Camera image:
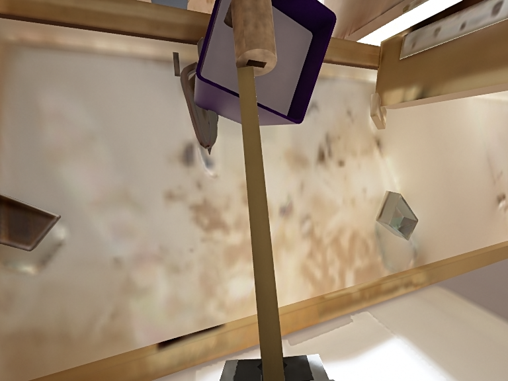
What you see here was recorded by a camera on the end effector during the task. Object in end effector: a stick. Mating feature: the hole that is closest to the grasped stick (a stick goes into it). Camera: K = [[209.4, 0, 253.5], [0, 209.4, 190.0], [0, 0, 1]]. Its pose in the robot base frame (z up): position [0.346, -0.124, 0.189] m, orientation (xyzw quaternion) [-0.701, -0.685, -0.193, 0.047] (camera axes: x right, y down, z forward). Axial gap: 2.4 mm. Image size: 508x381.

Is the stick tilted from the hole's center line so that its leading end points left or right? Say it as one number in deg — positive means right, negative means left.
-1
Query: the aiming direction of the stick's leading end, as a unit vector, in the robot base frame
[-0.90, 0.05, -0.43]
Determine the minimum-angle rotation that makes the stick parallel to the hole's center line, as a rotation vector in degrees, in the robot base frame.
[-1, 9, 3]
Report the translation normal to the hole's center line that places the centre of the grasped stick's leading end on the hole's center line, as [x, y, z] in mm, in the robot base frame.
[-0.7, 6.0, 2.2]
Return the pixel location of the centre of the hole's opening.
(256, 63)
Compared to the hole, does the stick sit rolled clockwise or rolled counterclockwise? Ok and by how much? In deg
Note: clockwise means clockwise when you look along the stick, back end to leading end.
24 degrees counterclockwise
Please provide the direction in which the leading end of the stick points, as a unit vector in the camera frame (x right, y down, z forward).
[-0.09, -0.97, 0.23]
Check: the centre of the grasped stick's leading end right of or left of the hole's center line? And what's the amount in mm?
6.4 mm left
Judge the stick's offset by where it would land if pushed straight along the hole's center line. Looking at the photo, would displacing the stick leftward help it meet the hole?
No
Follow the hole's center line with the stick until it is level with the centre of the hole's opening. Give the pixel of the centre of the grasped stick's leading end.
(245, 65)
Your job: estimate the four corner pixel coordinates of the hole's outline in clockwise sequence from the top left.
(248, 59), (267, 62), (263, 68), (245, 65)
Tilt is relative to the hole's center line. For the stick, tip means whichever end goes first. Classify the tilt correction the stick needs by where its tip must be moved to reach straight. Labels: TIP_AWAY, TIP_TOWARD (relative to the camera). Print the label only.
TIP_TOWARD
